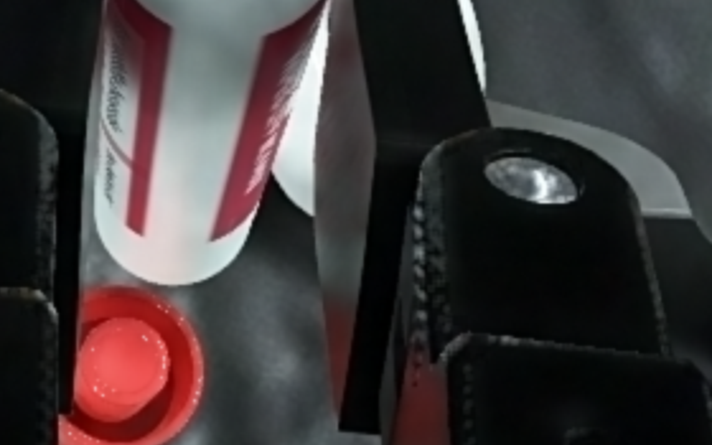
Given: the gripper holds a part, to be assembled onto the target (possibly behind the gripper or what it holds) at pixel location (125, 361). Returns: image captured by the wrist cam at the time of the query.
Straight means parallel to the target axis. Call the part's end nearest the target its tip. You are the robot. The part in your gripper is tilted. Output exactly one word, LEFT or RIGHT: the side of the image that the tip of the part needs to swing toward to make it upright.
LEFT
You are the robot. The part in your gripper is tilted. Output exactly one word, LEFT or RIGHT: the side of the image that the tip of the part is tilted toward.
RIGHT
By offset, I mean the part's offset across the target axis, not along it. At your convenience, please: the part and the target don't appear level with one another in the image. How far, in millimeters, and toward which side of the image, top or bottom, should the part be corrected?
Toward the bottom, 16 mm
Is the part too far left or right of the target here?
right
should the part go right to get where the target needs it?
no
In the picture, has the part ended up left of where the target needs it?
No
